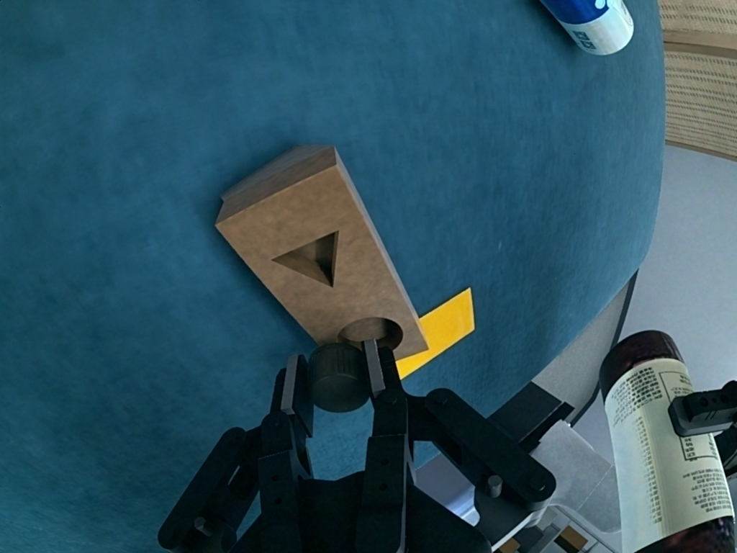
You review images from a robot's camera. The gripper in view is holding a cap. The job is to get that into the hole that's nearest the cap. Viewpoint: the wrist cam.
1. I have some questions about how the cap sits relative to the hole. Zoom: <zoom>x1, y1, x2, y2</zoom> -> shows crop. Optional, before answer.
<zoom>190, 210, 390, 410</zoom>
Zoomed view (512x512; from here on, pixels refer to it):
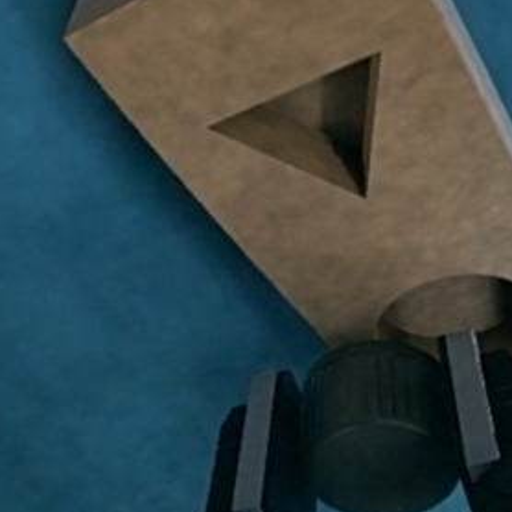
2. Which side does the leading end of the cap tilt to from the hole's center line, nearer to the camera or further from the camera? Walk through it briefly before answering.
If it were straight, the cap would be seen about 58° from end-on
It's seen about 47° from end-on
Its rear end leans 58 - 47 = 11° nearer to the camera, so its leading end points further from the camera
So: further
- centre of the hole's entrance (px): (461, 331)
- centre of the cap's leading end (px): (378, 397)
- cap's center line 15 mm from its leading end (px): (381, 456)
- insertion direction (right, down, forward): [-0.13, -0.68, 0.72]
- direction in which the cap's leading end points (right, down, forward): [-0.10, -0.53, 0.84]
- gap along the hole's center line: 12.2 mm
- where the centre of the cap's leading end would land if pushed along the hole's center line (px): (373, 346)
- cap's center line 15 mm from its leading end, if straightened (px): (385, 464)
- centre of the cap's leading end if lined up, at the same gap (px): (469, 382)
